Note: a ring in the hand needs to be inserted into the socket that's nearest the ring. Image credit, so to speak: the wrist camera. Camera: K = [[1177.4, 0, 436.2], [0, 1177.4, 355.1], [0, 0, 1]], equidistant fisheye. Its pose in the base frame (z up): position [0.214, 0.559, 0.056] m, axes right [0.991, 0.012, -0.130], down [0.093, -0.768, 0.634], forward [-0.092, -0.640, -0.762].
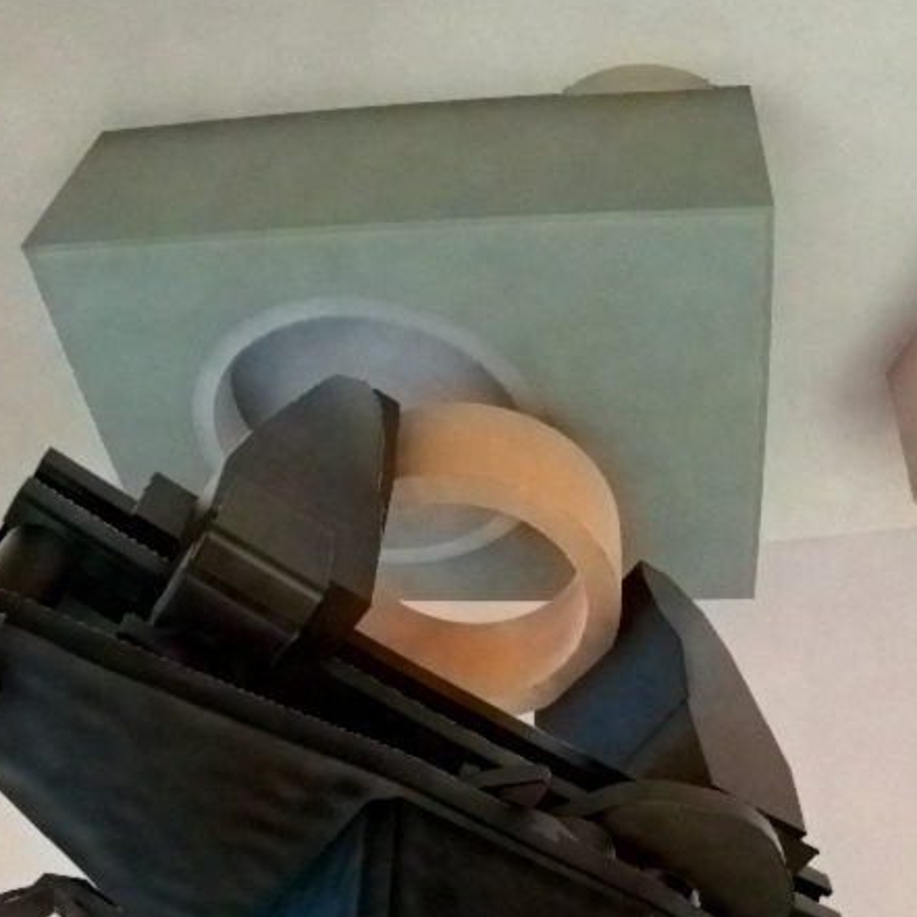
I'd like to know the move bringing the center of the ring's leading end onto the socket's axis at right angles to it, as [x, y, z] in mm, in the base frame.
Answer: [-15.3, 3.4, 0.0]
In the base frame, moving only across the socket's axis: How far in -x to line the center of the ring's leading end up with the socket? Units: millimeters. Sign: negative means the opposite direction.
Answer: 15.3
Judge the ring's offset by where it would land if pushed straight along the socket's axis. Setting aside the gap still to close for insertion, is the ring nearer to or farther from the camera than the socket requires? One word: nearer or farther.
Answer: farther
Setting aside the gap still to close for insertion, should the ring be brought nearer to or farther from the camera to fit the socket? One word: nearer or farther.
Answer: nearer
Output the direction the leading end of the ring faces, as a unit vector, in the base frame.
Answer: [-0.01, -0.19, -0.98]
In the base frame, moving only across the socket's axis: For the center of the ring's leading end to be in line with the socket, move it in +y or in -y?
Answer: +y
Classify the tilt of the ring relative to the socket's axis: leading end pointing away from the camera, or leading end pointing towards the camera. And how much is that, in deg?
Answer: away, 11°
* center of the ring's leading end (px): (467, 532)
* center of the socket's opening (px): (368, 443)
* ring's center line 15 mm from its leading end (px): (455, 605)
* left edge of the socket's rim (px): (213, 411)
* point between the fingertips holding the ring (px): (463, 548)
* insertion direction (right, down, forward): [0.13, -0.63, 0.76]
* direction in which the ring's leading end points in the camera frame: [0.11, -0.48, 0.87]
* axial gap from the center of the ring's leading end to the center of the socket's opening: 11.6 mm
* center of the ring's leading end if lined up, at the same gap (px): (353, 503)
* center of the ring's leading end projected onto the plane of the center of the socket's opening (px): (476, 471)
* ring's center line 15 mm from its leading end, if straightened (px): (453, 621)
